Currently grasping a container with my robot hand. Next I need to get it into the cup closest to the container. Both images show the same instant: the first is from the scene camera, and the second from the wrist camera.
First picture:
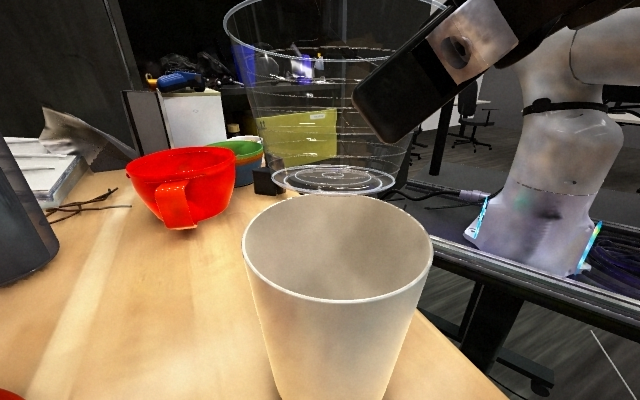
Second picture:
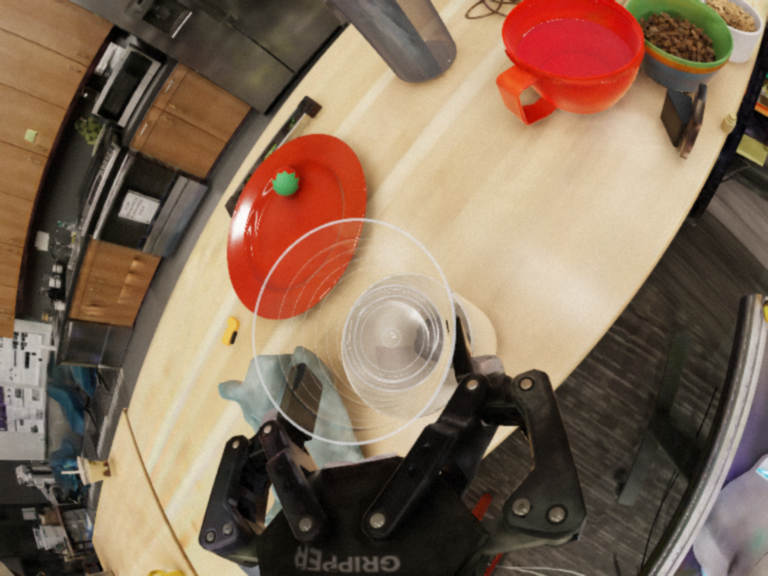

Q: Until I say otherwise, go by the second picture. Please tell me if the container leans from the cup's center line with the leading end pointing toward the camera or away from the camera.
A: away
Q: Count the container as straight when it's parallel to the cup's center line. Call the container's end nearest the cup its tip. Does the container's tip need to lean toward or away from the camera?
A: It needs to lean toward the camera.
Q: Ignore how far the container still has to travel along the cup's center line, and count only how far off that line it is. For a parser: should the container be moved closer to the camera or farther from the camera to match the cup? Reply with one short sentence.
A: It should be moved farther from the camera.
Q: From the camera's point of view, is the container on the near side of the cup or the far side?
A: The near side.
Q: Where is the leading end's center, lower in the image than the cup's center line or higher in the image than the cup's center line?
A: higher
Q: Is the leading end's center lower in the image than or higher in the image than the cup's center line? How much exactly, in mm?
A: 4 mm higher
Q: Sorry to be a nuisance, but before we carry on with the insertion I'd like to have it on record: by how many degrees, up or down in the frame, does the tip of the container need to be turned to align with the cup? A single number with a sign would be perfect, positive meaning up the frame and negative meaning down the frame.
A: +2.5°
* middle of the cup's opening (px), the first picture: [335, 230]
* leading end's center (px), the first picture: [333, 181]
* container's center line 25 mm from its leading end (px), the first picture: [334, 132]
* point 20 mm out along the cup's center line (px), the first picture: [336, 197]
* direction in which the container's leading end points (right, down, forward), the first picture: [-0.01, 0.95, 0.30]
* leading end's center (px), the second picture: [393, 338]
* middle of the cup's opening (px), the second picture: [401, 345]
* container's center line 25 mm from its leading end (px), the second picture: [376, 335]
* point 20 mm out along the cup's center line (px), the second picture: [386, 345]
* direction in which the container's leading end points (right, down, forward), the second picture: [0.37, 0.19, 0.91]
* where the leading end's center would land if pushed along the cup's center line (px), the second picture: [411, 339]
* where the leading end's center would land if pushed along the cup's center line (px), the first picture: [331, 222]
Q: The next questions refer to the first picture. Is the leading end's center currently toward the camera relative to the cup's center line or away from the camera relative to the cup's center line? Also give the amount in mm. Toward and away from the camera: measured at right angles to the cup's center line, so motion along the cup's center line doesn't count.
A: 8 mm away
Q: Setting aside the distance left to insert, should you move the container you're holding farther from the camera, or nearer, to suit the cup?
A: Nearer
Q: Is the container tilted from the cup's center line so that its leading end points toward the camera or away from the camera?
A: toward
